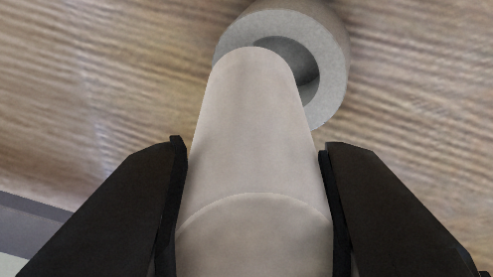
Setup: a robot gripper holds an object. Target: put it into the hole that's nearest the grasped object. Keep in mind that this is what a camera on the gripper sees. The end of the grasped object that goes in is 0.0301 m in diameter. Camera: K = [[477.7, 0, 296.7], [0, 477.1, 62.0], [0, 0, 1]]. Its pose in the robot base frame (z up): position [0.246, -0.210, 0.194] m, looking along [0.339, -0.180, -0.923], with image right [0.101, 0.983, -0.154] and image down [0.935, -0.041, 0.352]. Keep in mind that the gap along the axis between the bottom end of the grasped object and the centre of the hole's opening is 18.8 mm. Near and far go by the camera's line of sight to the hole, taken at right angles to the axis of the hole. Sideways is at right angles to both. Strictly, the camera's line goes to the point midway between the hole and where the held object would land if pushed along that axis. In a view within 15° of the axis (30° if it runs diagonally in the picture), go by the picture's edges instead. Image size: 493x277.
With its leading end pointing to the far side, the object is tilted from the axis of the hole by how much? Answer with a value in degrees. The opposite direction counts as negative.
11

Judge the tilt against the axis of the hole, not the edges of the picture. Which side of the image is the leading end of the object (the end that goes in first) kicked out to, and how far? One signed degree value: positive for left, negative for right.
10°

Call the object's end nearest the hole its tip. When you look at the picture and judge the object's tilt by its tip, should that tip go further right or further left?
The tip should go further right.

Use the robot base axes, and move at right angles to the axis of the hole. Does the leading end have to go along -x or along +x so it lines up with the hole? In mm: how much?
3 mm +x

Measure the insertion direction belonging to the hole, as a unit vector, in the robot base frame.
[0.00, 0.00, -1.00]

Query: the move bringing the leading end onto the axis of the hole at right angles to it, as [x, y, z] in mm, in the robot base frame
[3.1, 5.2, 0.0]

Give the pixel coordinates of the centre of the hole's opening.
[278, 75]

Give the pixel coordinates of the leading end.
[251, 88]

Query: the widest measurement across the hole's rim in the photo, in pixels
84

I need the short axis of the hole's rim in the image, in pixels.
76

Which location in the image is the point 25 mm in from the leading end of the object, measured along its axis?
[252, 116]

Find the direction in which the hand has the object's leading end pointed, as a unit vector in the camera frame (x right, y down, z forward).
[-0.09, -0.28, 0.96]

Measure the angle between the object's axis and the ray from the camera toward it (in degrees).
19

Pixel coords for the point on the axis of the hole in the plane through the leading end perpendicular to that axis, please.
[267, 96]

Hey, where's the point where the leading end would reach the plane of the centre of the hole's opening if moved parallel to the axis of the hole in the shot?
[263, 68]

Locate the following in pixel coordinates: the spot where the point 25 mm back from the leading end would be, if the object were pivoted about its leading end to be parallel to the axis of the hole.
[231, 122]
